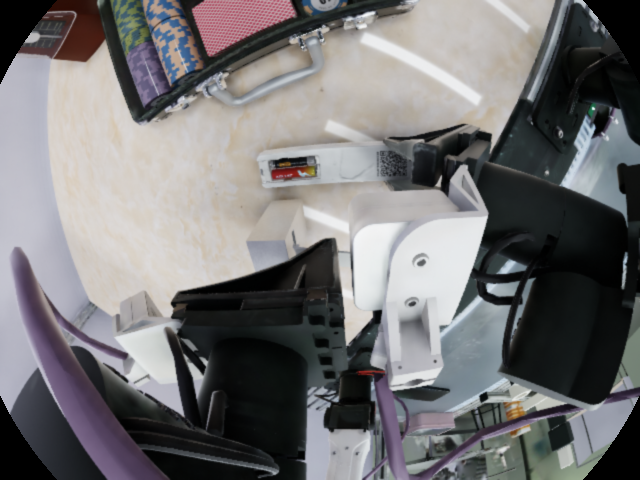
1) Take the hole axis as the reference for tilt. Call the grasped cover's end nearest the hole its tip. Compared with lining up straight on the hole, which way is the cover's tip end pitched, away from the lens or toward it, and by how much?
Away from the lens, 11°
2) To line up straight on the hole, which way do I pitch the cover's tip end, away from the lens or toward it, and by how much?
Toward the lens, 11°
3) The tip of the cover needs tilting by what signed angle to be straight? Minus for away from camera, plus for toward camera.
+11°
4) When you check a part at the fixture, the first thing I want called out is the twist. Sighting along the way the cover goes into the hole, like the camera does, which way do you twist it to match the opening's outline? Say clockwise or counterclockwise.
clockwise
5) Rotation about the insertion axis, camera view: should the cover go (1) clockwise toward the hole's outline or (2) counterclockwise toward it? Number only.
1
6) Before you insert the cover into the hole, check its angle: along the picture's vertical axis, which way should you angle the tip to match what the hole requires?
Down
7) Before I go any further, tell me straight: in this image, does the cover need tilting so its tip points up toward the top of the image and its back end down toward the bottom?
No
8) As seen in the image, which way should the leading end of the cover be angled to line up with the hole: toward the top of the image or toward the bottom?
bottom
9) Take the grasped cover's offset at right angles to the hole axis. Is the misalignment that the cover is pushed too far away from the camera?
No
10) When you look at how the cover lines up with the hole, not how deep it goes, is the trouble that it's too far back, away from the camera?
No
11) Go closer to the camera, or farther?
Farther.
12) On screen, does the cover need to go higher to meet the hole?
Yes
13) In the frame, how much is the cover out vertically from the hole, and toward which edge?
9.1 mm, toward the bottom edge
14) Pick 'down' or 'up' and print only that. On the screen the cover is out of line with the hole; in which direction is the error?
down
